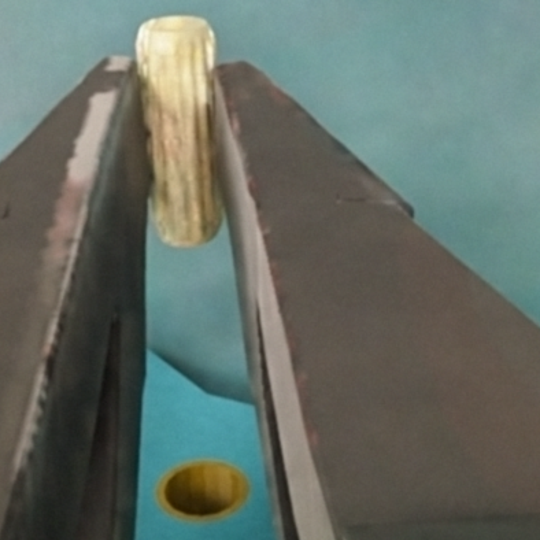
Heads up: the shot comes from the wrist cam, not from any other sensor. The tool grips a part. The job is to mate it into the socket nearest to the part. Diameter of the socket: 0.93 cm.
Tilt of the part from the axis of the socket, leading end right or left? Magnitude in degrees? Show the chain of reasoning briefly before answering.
Leading end at [189, 232]
20 mm back along its center line: [176, 58]
If it were straight, that would be at [177, 54]
The difference has a component of 1.2 px left
At about 9.71 px/mm, that's 1.2 / 9.71 = 0.1 mm
Its back end leans asin(0.1 / 20) = 0° that way
Final answer: 0 degrees
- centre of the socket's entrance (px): [202, 489]
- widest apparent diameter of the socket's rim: 77 px
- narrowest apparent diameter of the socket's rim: 50 px
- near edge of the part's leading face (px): [190, 249]
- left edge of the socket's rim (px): [163, 492]
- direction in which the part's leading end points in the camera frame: [0.06, 0.93, 0.37]
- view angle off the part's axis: 63 degrees
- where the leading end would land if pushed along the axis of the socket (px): [205, 489]
